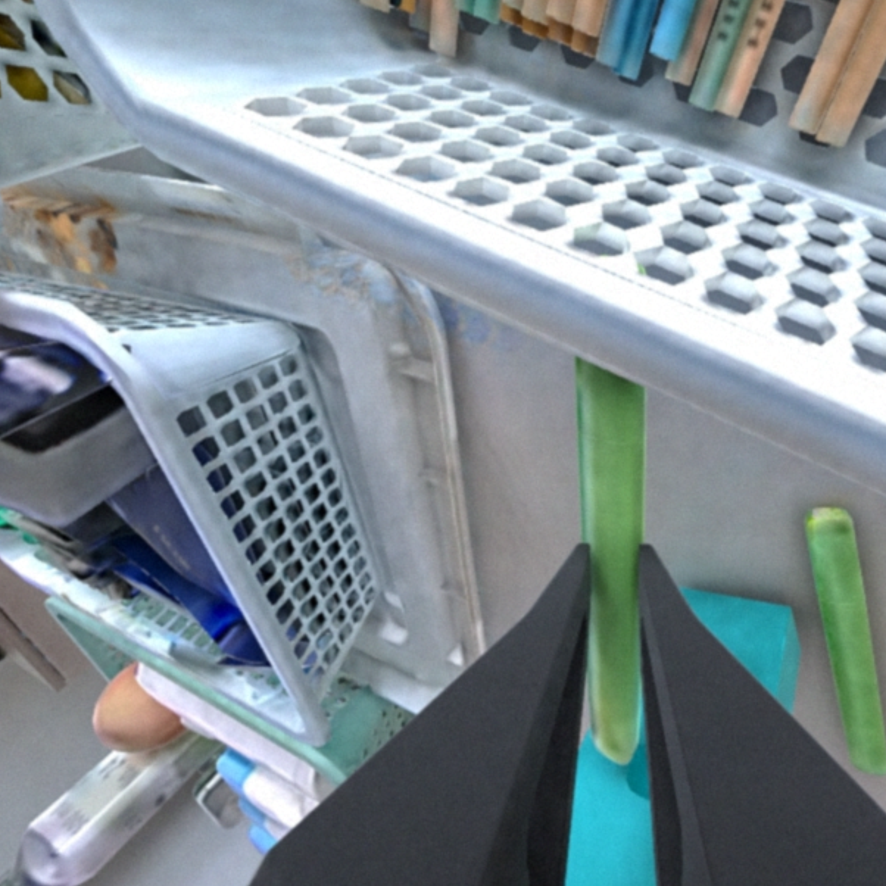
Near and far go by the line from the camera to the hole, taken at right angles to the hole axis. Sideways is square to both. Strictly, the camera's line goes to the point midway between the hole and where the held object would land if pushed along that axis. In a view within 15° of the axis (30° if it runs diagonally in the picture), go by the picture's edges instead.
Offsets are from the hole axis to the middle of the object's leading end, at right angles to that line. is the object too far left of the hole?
yes
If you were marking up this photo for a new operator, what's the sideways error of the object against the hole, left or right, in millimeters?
Left, 8.0 mm
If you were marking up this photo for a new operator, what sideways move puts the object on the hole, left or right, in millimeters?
Right, 8.0 mm
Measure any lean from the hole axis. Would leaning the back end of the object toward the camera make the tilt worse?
Yes
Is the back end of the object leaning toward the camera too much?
Yes
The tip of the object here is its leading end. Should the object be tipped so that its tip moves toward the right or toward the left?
Its tip should move toward the right.
